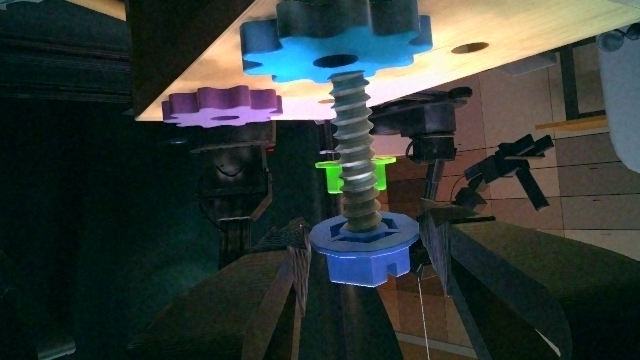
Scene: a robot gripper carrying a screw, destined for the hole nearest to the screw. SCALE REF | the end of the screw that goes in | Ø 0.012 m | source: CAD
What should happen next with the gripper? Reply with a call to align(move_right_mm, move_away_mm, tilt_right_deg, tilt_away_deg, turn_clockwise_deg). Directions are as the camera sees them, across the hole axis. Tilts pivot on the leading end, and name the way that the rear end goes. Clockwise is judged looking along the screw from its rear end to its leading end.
align(-2.5, 2.9, 0, -14, 0)
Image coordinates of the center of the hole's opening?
(335, 61)
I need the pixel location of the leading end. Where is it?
(345, 71)
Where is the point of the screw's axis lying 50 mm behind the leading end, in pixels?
(362, 239)
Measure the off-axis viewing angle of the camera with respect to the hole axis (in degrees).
75 deg
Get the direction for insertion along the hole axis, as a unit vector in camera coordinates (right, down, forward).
[-0.10, -1.00, 0.01]
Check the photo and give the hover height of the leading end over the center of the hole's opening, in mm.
3.9 mm
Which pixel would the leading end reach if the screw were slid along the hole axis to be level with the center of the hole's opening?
(344, 57)
